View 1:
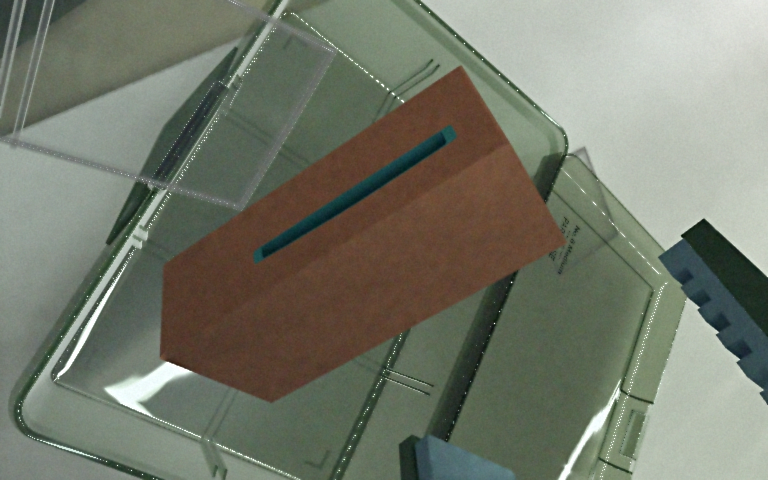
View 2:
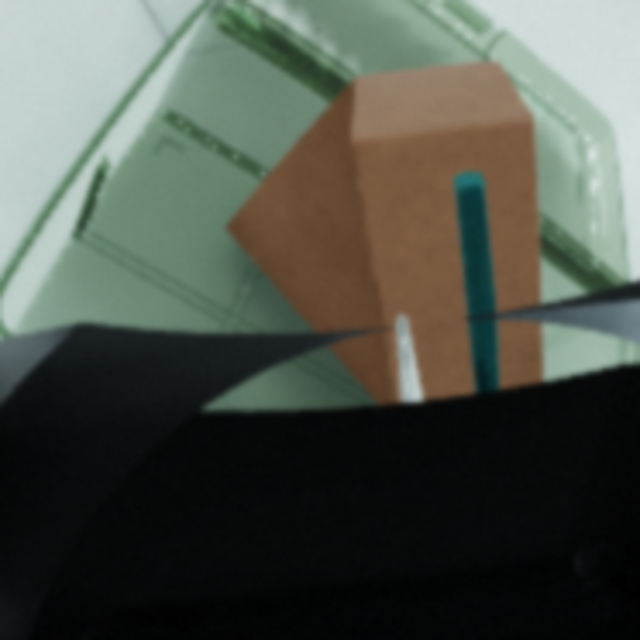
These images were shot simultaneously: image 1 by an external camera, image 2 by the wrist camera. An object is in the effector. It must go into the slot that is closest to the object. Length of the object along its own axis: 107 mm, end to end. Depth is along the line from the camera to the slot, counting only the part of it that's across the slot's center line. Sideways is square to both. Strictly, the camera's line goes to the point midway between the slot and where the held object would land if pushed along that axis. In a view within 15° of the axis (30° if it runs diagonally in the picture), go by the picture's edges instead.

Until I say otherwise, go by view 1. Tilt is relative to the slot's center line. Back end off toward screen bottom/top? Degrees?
Toward screen bottom, 23°
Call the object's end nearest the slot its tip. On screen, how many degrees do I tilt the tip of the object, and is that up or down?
23°, down
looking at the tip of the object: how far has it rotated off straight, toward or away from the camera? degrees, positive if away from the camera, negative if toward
-9°
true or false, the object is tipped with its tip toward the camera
true
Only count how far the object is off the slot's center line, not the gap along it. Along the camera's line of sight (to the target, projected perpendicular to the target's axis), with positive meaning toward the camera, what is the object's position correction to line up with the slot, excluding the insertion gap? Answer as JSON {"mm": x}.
{"mm": 16}
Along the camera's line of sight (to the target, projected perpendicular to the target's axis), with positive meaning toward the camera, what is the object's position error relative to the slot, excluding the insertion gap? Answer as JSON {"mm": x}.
{"mm": -16}
